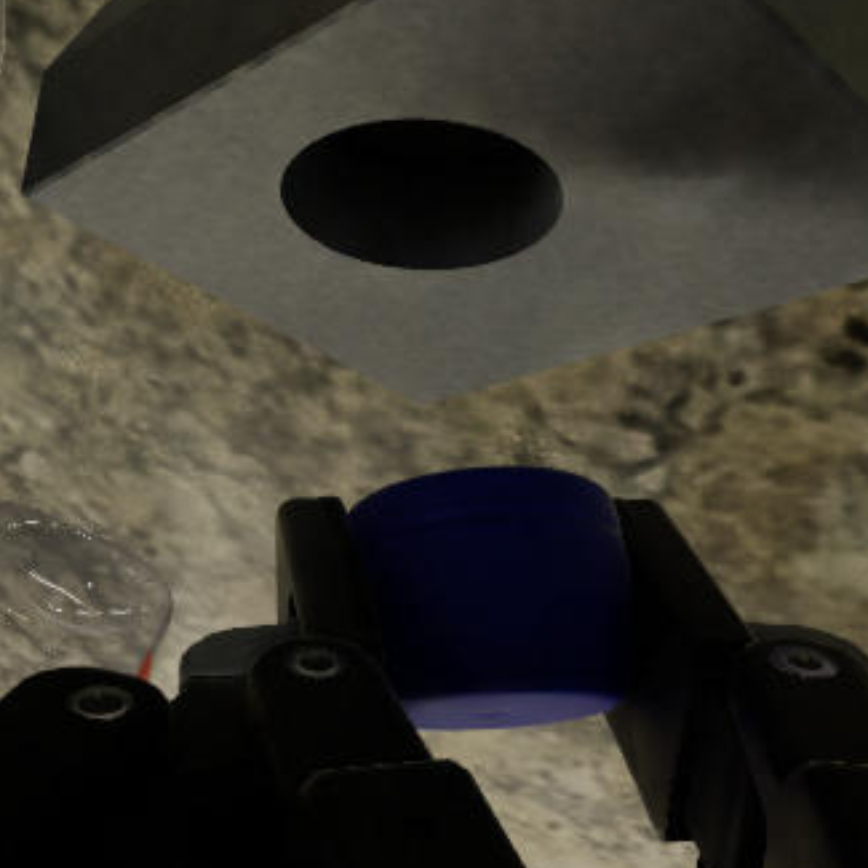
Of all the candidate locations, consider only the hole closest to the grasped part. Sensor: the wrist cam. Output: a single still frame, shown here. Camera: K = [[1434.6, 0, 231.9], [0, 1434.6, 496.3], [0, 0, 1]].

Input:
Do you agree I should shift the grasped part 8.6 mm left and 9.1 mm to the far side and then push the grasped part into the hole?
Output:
Not yet. That move goes the wrong way. Swing the grasped part's back end 9 degrees left and 3 degrees to the near side, pivoting on its leading end. Shift the grasped part 8.6 mm left and 9.1 mm to the near side. Then push it straight in.
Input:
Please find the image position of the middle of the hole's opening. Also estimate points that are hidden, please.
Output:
[419, 201]
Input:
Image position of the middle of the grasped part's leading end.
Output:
[475, 504]
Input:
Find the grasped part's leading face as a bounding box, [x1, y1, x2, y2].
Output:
[342, 460, 610, 541]
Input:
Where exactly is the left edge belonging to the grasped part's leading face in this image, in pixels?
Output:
[342, 514]
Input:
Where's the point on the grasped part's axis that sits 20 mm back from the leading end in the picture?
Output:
[492, 682]
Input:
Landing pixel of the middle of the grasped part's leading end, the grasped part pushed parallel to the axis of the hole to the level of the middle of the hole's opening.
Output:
[491, 245]
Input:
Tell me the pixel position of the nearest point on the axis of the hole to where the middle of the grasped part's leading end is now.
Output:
[397, 470]
